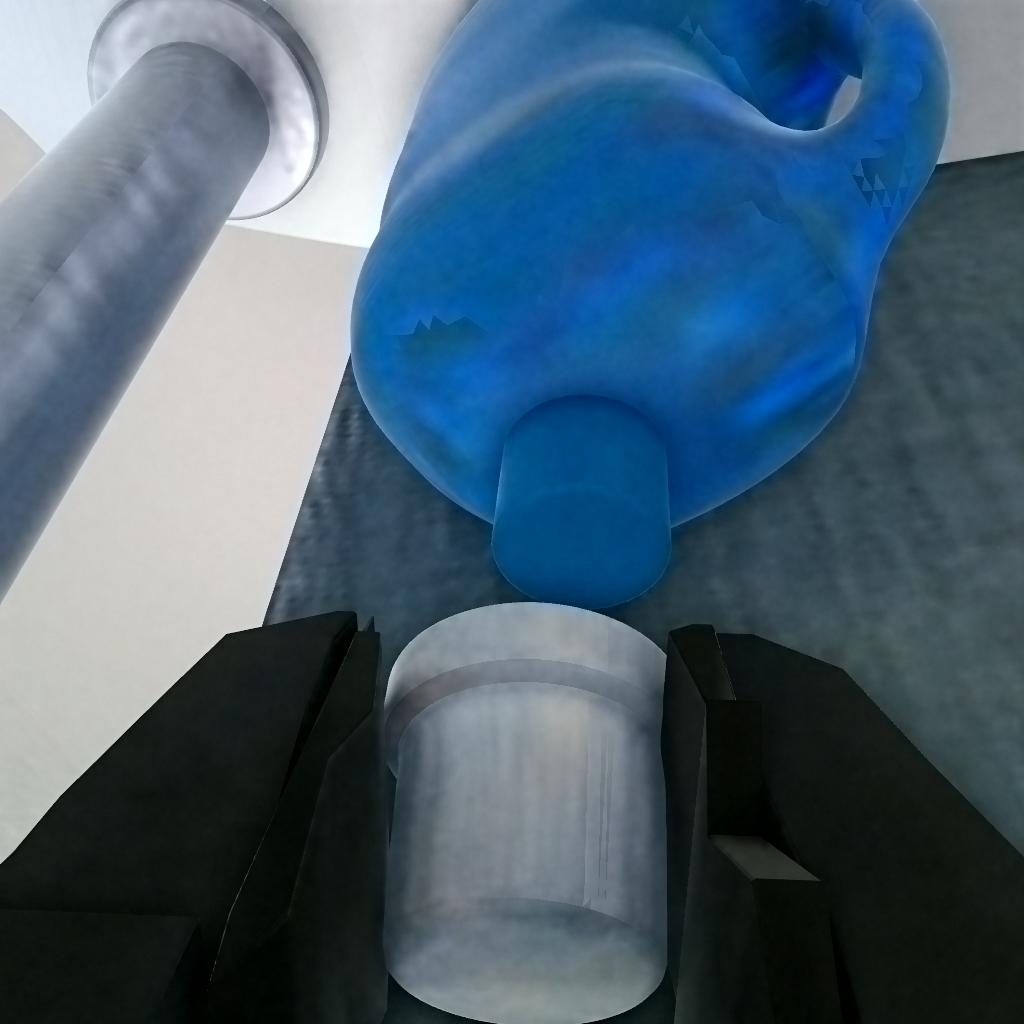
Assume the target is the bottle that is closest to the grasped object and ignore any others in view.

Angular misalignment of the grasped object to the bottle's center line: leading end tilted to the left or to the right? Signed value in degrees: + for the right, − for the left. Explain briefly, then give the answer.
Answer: Leading end at (535, 698)
20 mm back along its center line: (524, 924)
If it were straight, that would be at (518, 926)
The difference has a component of 5.8 px to the right
At about 13.93 px/mm, that's 5.8 / 13.93 = 0.4 mm
Its back end leans asin(0.4 / 20) = 1° that way, so its leading end points to the left
Final answer: -1
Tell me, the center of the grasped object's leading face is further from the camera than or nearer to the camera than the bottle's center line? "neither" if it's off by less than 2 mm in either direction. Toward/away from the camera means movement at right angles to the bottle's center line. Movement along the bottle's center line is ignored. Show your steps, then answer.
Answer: Leading end at (535, 698), bottle at (580, 552)
Gap along the axis ≈ 8.4 mm
Pushed straight on, it lands at (541, 624)
Its miss has a component of 74.0 px further from the camera
Scale that way ≈ 7.55 px/mm
Offset = 74.0 / 7.55 = 9.8 mm
Final answer: Further
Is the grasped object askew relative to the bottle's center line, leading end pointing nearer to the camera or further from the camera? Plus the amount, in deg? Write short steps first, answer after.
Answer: Leading end at (535, 698)
20 mm back along its center line: (524, 924)
If it were straight, that would be at (518, 926)
The difference has a component of 2.4 px nearer to the camera
At about 6.14 px/mm, that's 2.4 / 6.14 = 0.4 mm
Its back end leans asin(0.4 / 20) = 1° that way, so its leading end points further from the camera
Final answer: 1° further
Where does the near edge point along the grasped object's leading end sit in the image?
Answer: (539, 598)
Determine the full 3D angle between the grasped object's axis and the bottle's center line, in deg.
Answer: 2
